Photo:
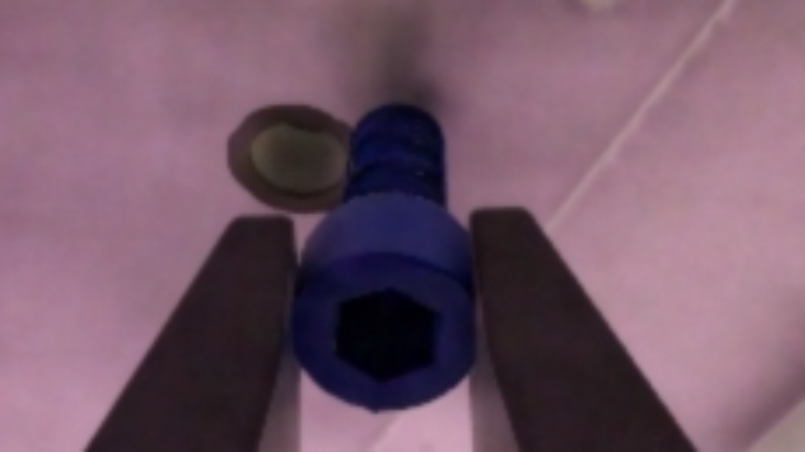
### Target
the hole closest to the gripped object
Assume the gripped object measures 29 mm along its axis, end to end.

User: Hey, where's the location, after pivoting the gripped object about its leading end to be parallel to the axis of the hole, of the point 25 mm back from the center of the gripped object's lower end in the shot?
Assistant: (372, 366)

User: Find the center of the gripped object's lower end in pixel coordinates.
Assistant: (398, 143)

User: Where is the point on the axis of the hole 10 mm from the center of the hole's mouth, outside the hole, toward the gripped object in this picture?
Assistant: (282, 238)

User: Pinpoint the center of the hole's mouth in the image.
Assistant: (298, 161)

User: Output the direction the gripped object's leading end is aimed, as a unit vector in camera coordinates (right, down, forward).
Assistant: [-0.02, -0.42, 0.91]

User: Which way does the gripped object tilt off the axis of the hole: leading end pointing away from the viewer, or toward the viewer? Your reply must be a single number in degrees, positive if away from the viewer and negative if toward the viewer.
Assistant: +13

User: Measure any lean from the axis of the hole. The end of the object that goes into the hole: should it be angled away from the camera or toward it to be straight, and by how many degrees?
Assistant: Toward the camera, 13°

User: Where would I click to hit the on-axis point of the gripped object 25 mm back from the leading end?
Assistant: (382, 306)

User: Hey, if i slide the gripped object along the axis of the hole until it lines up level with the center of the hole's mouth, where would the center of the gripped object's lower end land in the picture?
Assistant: (399, 130)

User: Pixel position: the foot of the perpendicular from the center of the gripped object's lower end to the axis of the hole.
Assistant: (295, 174)

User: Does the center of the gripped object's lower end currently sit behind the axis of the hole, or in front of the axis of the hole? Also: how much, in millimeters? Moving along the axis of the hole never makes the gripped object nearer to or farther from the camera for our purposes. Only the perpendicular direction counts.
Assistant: In front, 5.4 mm

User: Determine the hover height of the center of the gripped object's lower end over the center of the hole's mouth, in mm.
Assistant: 1.8 mm

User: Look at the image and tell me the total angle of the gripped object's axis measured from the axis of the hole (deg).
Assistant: 13°
